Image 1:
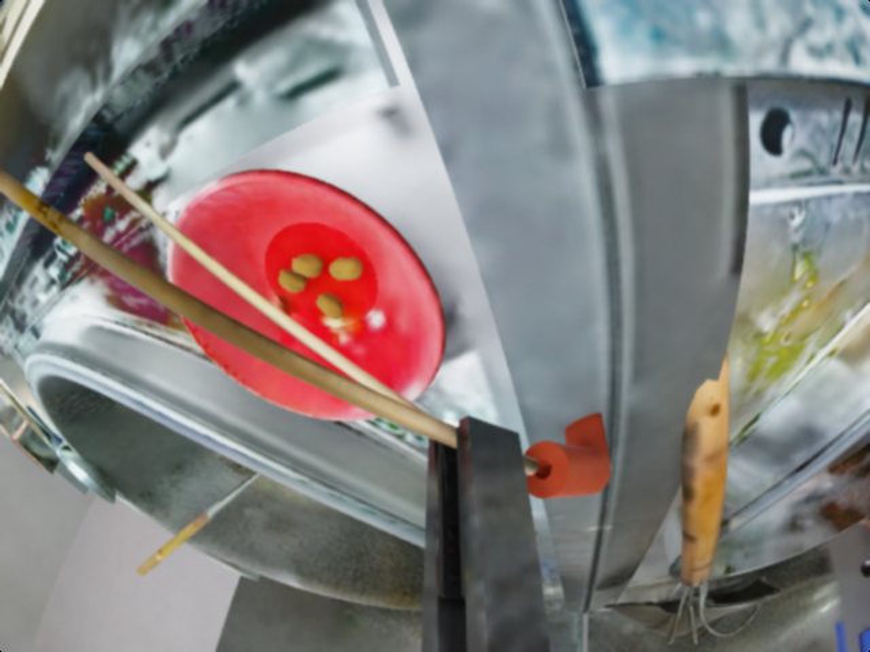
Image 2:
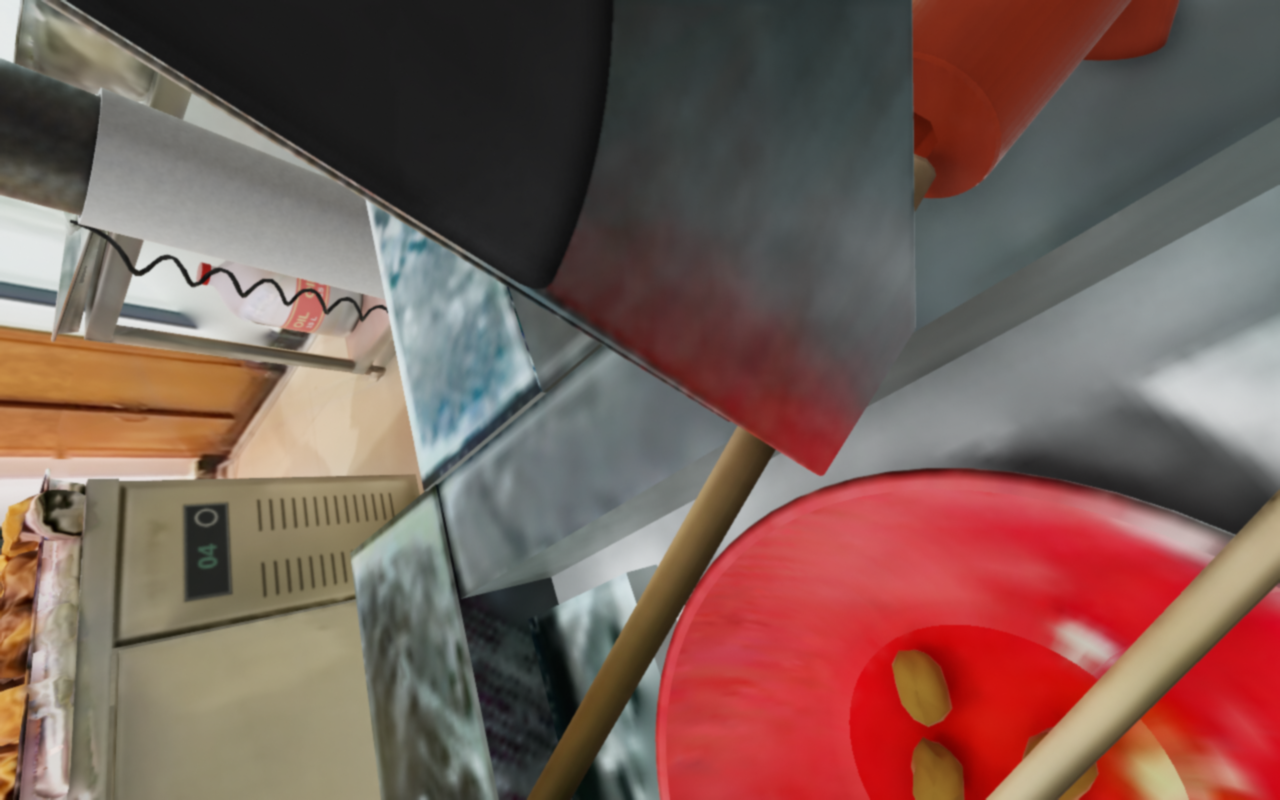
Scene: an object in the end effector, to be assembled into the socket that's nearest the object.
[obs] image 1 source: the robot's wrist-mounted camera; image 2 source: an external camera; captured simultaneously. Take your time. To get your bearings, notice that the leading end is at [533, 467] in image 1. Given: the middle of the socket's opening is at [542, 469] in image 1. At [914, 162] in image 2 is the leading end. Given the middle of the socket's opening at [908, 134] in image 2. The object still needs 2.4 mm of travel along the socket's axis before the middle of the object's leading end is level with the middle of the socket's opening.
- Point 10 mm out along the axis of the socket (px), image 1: [528, 468]
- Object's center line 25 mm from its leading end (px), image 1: [485, 449]
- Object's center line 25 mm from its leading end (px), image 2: [816, 332]
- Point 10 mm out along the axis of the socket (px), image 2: [861, 192]
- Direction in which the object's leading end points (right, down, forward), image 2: [0.47, -0.87, -0.12]
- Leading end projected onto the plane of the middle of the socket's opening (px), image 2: [926, 148]
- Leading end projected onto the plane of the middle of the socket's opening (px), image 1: [536, 468]

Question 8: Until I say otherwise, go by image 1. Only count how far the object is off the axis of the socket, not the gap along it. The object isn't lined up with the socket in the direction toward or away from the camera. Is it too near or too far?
Too far

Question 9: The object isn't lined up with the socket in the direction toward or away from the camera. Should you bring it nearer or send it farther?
Nearer

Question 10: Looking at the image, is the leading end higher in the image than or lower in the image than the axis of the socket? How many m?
0.0005 m higher

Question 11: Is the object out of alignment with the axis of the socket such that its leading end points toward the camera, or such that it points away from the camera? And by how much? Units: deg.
9° toward

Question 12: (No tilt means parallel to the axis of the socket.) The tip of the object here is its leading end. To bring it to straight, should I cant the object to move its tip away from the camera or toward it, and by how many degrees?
Tip away from the camera, 9°

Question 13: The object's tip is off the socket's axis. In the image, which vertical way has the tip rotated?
Down

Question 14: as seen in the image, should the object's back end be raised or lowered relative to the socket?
it should be lowered.

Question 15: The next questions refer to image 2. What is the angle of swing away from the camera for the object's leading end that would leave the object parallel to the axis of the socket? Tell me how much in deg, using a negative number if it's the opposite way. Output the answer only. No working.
+10
